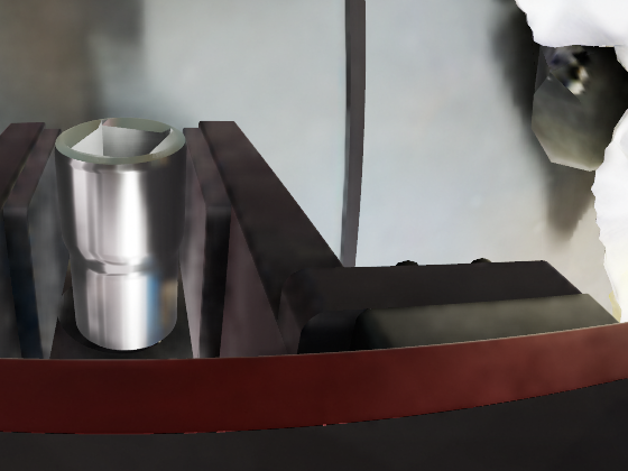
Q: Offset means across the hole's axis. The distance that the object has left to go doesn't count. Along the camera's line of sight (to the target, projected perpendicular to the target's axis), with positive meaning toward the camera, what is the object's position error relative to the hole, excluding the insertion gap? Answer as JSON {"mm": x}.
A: {"mm": 5.3}
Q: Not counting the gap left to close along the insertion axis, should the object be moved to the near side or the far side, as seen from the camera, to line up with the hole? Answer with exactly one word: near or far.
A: far
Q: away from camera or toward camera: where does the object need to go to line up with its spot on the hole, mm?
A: away from camera, 5.3 mm
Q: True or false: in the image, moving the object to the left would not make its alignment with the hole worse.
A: True
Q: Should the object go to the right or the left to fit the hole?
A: It should go to the left.
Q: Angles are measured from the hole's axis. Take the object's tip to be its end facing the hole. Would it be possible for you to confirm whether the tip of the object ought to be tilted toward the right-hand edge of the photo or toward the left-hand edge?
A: It ought to be tilted toward the left-hand edge.
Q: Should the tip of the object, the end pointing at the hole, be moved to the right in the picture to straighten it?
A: No
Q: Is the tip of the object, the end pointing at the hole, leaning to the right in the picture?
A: Yes
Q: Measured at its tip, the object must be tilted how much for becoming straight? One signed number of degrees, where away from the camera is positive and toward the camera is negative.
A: +3.0°
